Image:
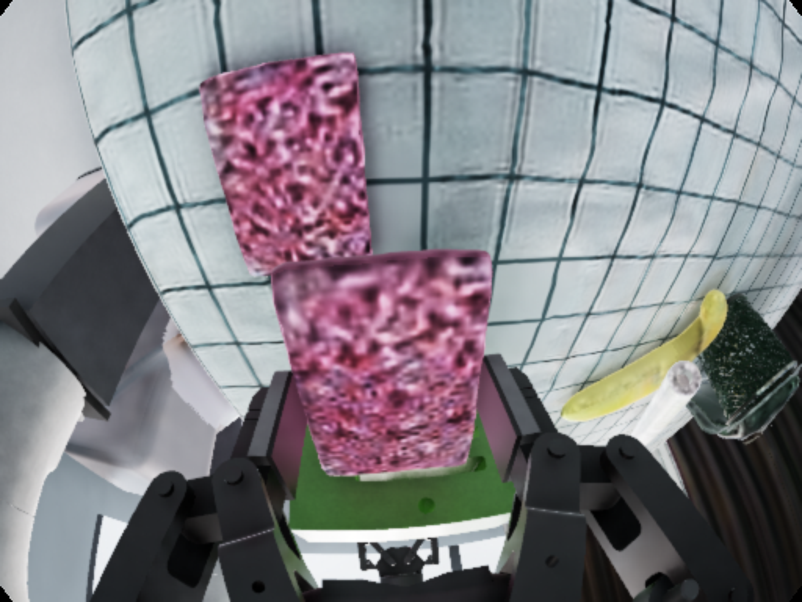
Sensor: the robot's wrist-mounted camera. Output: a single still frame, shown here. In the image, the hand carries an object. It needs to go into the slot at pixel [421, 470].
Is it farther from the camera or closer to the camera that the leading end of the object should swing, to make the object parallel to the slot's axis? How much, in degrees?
14° farther

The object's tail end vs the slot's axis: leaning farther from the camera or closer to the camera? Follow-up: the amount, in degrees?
14° farther

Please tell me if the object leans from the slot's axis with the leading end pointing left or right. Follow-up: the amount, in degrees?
7° right

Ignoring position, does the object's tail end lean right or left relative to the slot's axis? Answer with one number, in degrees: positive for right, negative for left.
-7

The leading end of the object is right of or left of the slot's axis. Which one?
Left

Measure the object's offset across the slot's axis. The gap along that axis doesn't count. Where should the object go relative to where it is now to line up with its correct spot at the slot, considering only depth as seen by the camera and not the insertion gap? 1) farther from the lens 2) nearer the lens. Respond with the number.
1

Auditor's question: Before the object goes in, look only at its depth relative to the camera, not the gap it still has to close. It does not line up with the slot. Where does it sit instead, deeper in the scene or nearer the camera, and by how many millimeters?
Nearer the camera, 7.8 mm
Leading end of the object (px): (396, 469)
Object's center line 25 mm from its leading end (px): (393, 432)
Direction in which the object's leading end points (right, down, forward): [0.03, 0.89, 0.46]
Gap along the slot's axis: 16.5 mm
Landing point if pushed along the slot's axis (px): (395, 480)
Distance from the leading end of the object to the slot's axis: 13.6 mm
